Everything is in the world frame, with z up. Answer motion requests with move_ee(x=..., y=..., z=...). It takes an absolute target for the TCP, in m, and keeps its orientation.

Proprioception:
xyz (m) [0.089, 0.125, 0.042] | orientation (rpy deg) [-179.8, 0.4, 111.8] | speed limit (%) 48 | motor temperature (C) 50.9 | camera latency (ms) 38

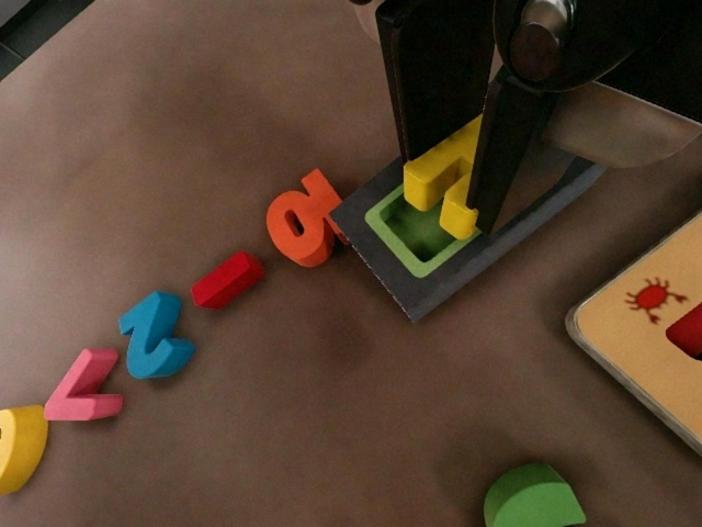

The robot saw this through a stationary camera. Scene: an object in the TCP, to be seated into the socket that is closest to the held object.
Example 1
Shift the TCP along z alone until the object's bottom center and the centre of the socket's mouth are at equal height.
move_ee(x=0.089, y=0.125, z=0.038)

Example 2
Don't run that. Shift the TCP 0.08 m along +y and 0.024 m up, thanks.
move_ee(x=0.089, y=0.205, z=0.066)

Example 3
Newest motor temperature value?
50.9 C
